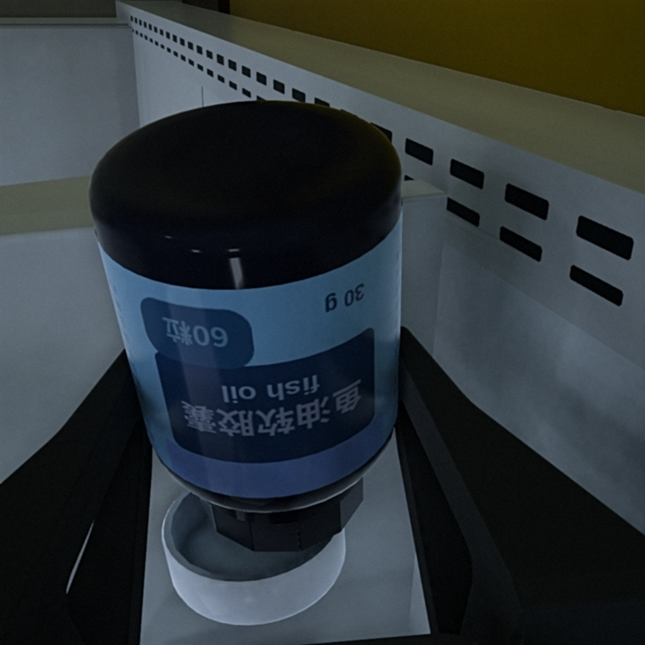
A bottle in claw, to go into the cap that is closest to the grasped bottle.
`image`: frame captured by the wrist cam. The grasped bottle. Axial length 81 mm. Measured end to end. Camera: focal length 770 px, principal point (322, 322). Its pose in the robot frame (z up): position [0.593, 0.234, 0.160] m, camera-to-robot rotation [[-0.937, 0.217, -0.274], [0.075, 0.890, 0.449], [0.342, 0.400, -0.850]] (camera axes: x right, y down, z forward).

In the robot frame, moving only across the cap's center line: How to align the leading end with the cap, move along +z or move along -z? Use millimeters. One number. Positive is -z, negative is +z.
5.5
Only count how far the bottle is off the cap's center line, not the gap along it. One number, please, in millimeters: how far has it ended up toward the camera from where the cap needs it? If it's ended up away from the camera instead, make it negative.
+4.0 mm
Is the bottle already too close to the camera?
Yes
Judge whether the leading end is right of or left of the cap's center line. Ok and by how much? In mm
Right, 7.9 mm
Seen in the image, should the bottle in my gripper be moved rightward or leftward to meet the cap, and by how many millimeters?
Leftward, 7.9 mm
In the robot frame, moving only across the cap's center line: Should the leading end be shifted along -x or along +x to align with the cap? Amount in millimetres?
+x, 6.9 mm
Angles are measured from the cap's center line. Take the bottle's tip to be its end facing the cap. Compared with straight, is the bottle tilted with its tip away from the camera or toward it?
It's tilted with its tip away from the camera.
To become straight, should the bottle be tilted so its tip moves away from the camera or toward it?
It should be tilted so its tip moves toward the camera.
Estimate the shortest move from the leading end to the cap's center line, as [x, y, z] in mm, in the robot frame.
[6.9, 0.0, -5.5]
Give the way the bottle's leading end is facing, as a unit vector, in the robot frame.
[-0.04, 0.98, -0.18]
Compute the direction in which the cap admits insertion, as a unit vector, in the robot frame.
[0.00, 1.00, 0.00]
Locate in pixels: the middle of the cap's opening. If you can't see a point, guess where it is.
(252, 515)
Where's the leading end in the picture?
(283, 484)
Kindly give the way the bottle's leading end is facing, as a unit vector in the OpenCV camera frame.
[0.05, 0.79, 0.61]
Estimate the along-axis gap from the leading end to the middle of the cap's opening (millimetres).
10.7 mm
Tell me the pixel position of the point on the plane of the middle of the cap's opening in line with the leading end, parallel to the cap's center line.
(287, 521)
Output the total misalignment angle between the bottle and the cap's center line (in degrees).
11 degrees
